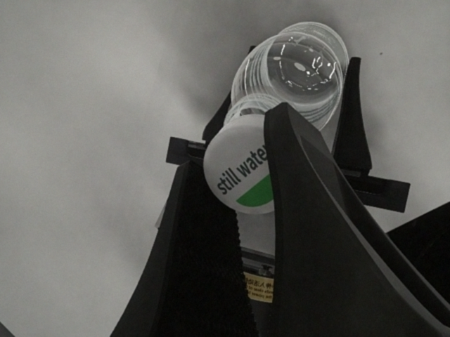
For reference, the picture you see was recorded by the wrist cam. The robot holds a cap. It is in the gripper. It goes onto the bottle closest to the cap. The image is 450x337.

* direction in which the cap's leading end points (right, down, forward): [0.31, -0.41, 0.86]
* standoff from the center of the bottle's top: 25.2 mm
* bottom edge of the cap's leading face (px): (255, 198)
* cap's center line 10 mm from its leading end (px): (249, 170)

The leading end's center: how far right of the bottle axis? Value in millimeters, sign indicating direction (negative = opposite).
+8.1
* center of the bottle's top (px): (252, 135)
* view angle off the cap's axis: 27.1°
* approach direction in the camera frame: [0.31, -0.40, 0.86]

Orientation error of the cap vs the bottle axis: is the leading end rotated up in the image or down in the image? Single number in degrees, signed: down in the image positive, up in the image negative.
-0.8
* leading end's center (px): (257, 158)
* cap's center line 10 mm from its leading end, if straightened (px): (249, 170)
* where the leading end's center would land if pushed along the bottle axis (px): (272, 134)

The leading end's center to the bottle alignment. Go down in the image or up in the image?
down
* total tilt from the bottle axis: 0.8°
